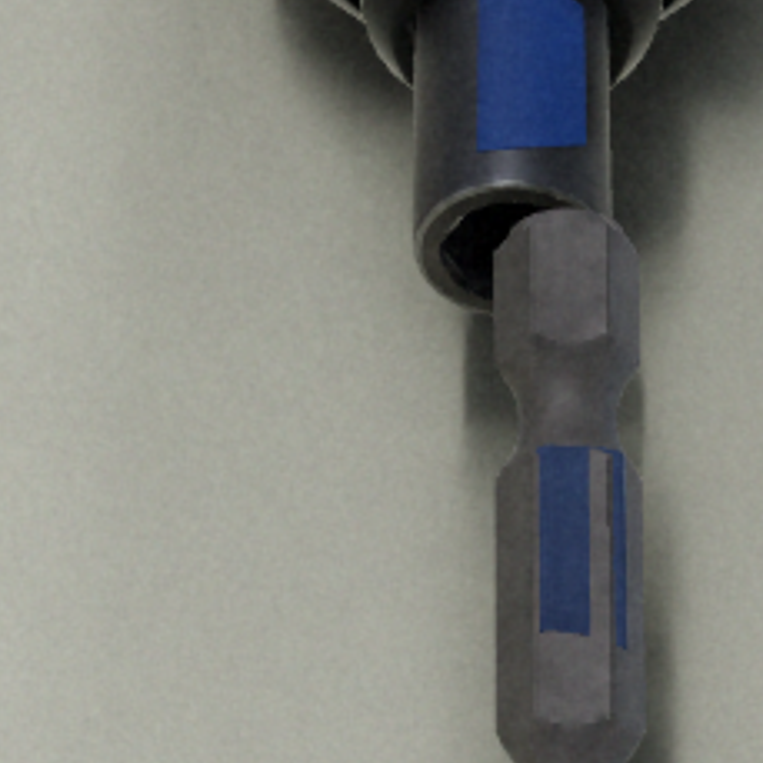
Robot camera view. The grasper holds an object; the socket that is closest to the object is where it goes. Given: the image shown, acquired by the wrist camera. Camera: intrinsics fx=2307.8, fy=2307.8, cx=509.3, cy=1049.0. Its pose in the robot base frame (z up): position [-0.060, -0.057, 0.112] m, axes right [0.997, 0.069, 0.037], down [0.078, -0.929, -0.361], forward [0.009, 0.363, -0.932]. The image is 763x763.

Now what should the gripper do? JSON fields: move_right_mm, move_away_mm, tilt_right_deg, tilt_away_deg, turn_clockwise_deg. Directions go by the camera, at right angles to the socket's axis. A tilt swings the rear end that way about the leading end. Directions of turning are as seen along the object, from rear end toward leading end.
{"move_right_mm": -2.7, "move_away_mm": 5.1, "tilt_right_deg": 0, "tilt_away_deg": -12, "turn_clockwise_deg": 0}
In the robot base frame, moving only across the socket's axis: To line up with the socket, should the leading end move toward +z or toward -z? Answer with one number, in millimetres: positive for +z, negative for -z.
-5.2
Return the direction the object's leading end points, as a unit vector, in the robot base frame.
[-0.08, 0.97, 0.21]
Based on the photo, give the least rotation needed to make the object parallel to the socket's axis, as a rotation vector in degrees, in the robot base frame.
[-12, -1, -1]
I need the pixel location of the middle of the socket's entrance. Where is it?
(512, 253)
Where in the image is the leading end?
(566, 234)
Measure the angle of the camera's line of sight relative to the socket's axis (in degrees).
49.6
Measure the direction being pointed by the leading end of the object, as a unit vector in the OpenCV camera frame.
[0.00, -0.99, 0.16]
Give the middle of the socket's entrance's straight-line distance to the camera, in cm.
12.6 cm
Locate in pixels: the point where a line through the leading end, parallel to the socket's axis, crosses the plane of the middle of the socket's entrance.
(566, 183)
